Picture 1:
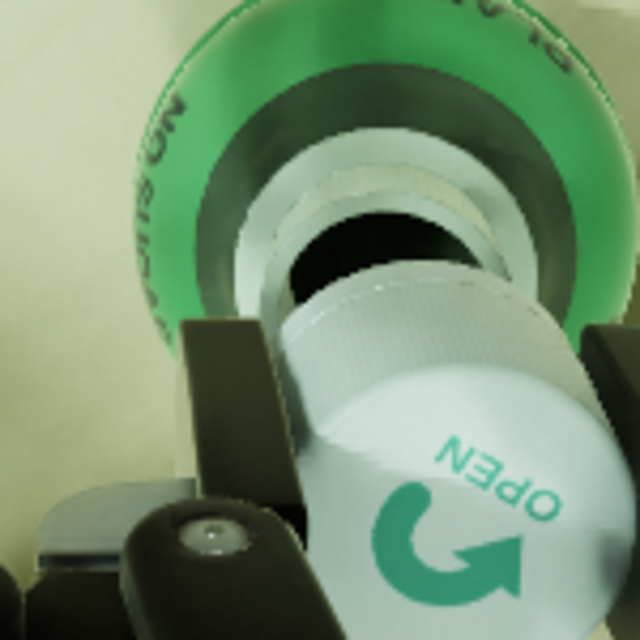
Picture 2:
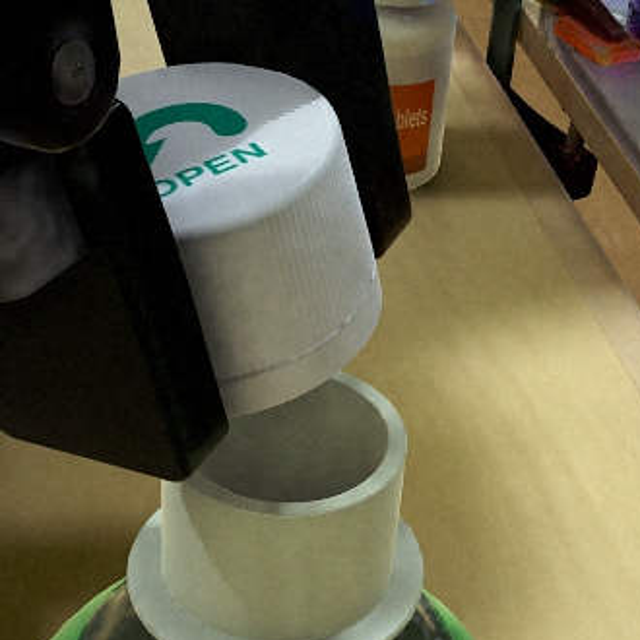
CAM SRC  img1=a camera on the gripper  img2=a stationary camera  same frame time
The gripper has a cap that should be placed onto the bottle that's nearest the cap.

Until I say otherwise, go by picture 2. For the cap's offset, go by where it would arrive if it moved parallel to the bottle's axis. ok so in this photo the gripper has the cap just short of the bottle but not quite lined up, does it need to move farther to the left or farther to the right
farther to the right
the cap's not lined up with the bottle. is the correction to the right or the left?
to the right
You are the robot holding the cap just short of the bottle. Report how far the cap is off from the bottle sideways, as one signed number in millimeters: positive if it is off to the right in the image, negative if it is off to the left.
-6 mm
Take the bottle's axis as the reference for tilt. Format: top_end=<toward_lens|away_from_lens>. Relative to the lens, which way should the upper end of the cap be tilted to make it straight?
top_end=away_from_lens
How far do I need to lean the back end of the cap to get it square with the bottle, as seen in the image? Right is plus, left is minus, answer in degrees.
13.8°
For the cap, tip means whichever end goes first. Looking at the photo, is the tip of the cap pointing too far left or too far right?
It's pointing too far right.
